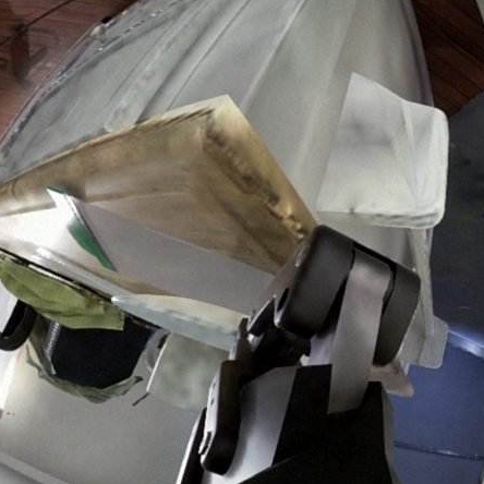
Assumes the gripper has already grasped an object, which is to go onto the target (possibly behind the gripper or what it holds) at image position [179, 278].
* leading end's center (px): (233, 321)
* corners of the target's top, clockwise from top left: (28, 181), (352, 307), (262, 327), (93, 263)
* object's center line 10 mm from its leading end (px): (229, 334)
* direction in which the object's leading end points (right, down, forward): [0.30, -0.92, 0.24]
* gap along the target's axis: 14.1 mm
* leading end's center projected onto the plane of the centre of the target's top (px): (240, 303)
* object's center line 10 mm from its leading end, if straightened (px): (229, 334)

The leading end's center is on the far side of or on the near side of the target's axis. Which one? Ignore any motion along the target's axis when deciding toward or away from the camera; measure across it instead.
far side

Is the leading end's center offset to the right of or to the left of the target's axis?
right

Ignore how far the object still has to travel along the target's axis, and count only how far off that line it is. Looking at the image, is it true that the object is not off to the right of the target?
No

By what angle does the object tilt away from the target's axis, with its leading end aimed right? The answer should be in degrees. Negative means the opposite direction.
-0.5

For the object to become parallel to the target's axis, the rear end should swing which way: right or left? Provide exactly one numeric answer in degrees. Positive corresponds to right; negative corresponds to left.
-0.5
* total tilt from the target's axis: 0.6 degrees
